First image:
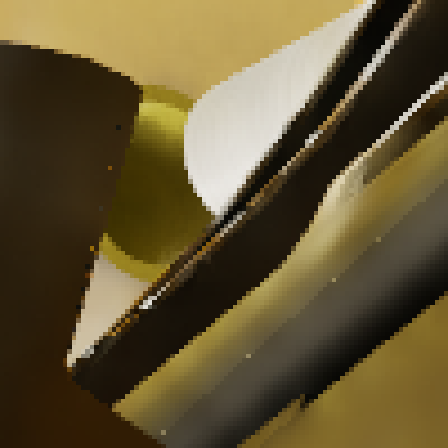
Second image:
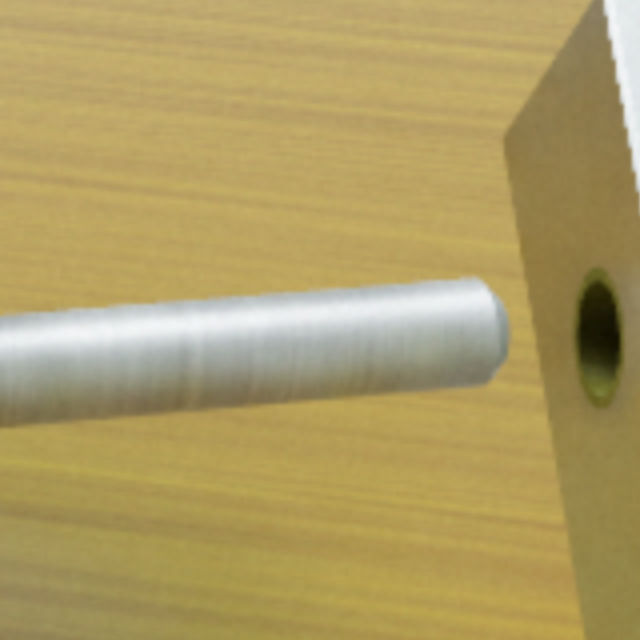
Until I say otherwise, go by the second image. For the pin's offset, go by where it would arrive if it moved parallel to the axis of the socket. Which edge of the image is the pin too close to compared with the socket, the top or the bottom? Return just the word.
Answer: top
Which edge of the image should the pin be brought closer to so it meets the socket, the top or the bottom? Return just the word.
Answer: bottom
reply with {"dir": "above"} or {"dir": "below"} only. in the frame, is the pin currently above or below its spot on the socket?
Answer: {"dir": "above"}
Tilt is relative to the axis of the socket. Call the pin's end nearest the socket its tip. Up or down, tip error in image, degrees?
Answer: Up 2.4°
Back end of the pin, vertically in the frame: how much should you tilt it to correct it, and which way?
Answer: 2.4°, up
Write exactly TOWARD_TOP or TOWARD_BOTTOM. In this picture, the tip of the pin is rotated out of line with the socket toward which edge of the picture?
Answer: TOWARD_TOP
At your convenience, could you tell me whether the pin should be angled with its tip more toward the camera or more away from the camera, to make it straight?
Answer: Toward
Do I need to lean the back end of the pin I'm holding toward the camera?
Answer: No.
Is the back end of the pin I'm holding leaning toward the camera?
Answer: Yes.
